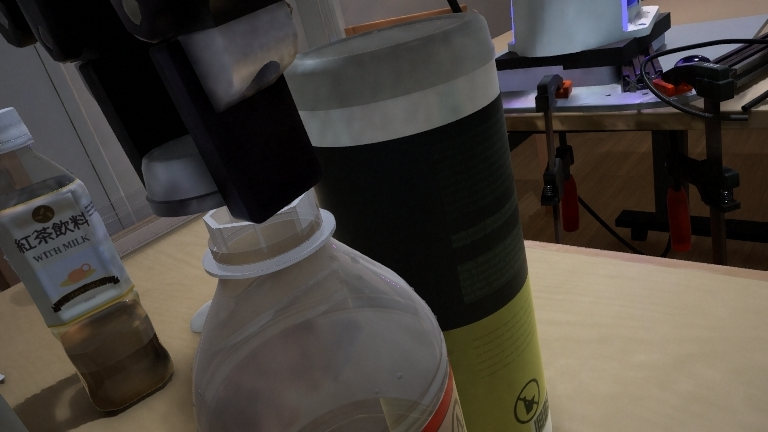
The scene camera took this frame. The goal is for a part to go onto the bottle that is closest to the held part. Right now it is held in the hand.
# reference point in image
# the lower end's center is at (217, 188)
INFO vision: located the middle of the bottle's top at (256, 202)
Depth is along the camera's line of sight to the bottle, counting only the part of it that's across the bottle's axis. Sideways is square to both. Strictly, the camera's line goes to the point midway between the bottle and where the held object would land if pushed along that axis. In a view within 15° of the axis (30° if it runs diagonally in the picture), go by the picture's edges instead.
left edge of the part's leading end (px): (151, 210)
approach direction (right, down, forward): [0.24, 0.89, 0.40]
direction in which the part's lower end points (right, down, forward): [0.22, 0.89, 0.39]
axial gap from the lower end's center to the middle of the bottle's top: 3.9 mm
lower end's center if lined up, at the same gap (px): (250, 186)
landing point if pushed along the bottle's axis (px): (223, 204)
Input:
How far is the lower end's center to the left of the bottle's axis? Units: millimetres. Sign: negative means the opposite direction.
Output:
7.1
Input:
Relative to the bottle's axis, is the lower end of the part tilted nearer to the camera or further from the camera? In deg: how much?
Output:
0°
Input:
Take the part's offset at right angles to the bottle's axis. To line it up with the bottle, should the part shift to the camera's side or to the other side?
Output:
the camera's side
